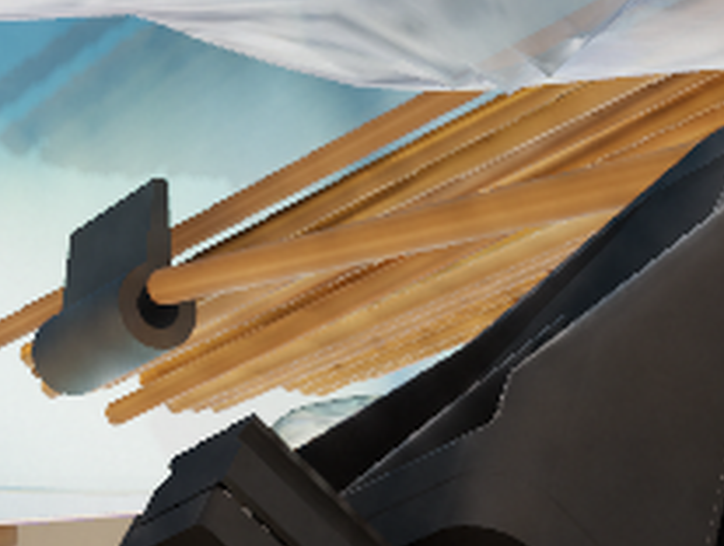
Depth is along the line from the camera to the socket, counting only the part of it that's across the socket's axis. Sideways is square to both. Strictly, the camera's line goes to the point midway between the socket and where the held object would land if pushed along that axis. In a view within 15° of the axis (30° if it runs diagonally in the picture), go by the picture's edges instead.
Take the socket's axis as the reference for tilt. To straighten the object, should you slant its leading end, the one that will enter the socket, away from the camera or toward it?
toward

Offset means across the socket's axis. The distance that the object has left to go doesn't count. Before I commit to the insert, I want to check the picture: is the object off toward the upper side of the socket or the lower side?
It's off toward the upper side in the picture.

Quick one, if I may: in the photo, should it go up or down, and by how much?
Down, 2.8 mm

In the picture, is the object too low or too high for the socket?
It's too high in the picture.

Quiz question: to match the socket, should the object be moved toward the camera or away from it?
Away from it

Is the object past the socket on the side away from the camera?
No

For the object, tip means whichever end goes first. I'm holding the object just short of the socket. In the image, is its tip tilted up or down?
Up

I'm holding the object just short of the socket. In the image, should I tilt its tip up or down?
Down
